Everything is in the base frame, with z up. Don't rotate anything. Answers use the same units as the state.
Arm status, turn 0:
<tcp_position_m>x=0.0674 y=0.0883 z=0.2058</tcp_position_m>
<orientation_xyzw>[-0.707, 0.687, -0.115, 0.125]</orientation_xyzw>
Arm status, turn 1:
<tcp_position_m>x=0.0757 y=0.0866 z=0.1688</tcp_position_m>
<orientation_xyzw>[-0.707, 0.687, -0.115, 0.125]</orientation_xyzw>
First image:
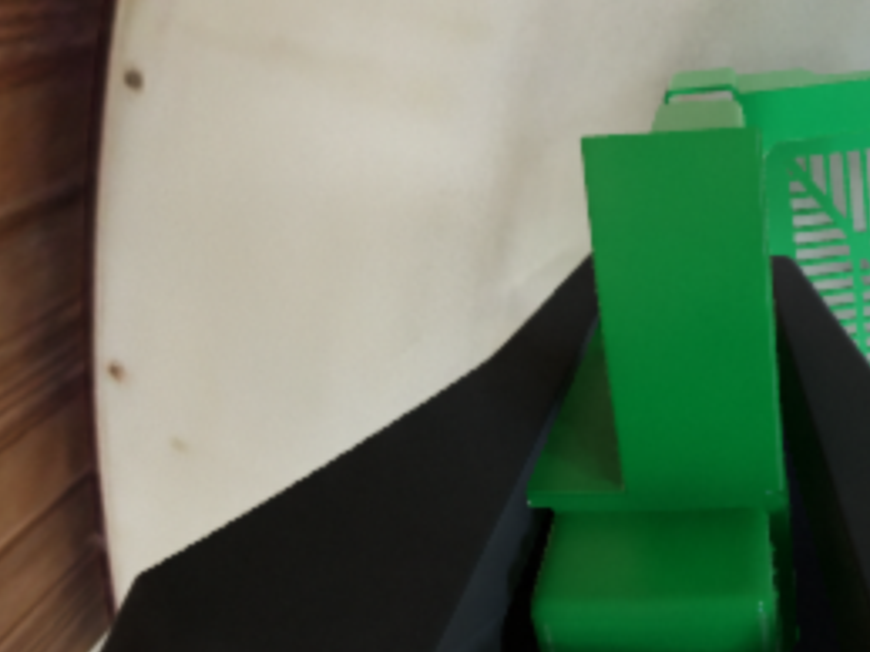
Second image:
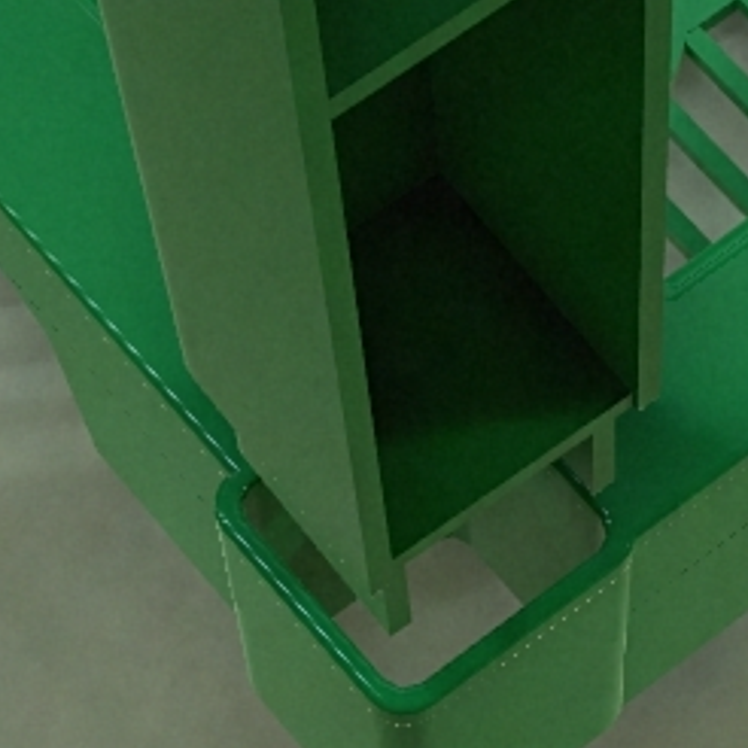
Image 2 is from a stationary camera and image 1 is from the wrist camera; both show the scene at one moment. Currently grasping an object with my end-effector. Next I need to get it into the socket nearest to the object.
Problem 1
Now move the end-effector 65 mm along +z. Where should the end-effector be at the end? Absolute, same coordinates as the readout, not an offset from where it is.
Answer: x=0.0757 y=0.0866 z=0.2338
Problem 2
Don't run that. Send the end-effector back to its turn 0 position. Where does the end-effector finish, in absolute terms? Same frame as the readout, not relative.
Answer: x=0.0674 y=0.0883 z=0.2058
